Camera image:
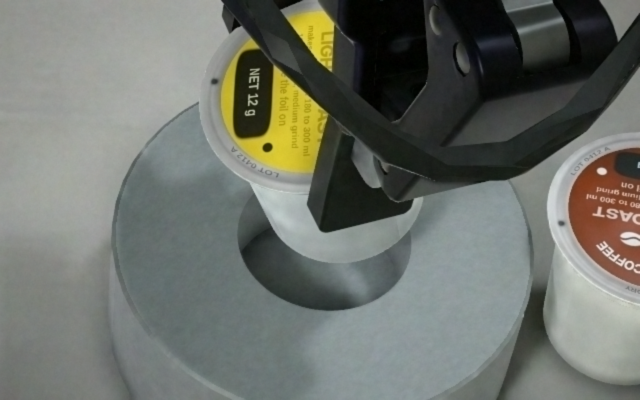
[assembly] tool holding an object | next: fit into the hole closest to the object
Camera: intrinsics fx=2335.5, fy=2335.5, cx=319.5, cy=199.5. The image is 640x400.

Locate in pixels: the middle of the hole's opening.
(324,237)
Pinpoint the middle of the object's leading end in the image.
(345,194)
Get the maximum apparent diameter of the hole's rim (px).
175 px
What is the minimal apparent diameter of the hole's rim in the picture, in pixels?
141 px
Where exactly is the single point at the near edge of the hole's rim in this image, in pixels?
(311,309)
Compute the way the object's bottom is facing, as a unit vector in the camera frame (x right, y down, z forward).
[0.16, 0.49, 0.86]
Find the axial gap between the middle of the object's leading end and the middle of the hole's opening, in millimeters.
10 mm
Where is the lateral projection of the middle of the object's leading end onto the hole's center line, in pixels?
(329,212)
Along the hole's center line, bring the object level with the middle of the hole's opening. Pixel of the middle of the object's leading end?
(340,219)
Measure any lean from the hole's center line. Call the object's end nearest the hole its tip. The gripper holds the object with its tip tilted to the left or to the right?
The tip is tilted to the right.
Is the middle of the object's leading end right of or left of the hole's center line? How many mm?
right, 3 mm
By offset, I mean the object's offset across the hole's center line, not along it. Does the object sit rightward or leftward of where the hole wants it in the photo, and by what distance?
Rightward, 3 mm
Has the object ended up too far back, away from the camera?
Yes
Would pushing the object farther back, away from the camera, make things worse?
Yes
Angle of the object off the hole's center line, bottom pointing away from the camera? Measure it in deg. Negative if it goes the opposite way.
8.6
